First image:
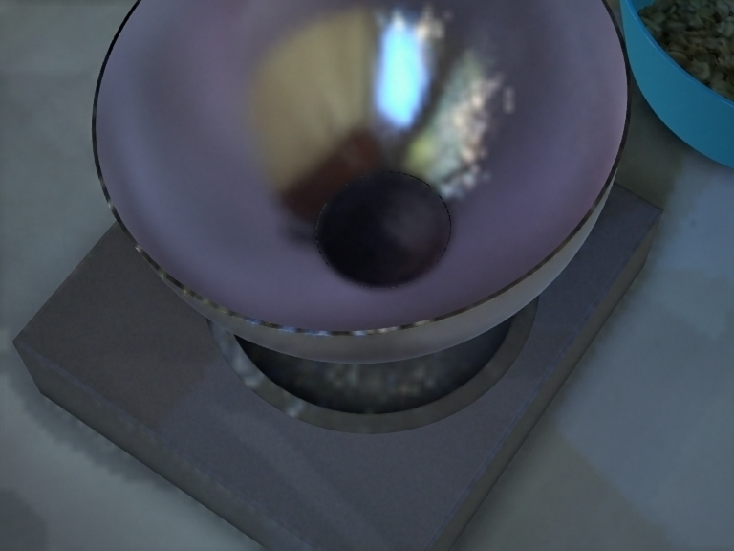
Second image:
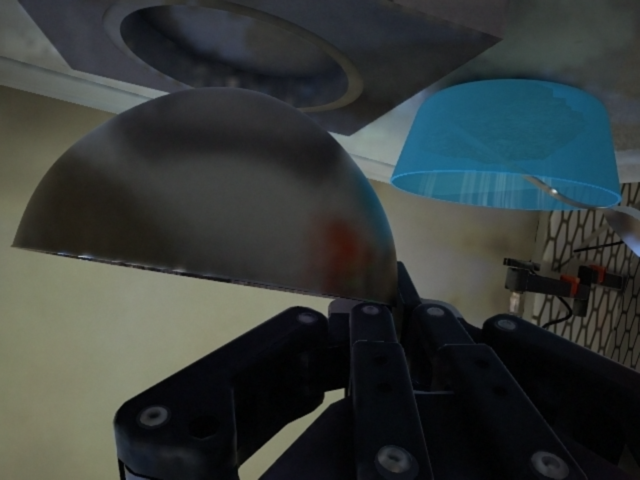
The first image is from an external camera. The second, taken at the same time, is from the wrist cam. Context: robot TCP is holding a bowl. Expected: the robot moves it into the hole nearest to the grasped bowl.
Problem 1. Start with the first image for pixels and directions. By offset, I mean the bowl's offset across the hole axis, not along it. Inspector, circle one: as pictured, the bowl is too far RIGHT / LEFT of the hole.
Right

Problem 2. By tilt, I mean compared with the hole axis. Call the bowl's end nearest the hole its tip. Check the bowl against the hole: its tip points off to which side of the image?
Right

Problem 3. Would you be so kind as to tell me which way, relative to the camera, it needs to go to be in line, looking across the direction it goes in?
Toward the camera

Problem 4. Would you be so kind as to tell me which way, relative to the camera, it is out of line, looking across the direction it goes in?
Away from the camera

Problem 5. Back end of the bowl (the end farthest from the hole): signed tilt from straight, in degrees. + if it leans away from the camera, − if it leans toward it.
2°

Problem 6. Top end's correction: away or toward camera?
toward

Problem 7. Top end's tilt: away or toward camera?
away
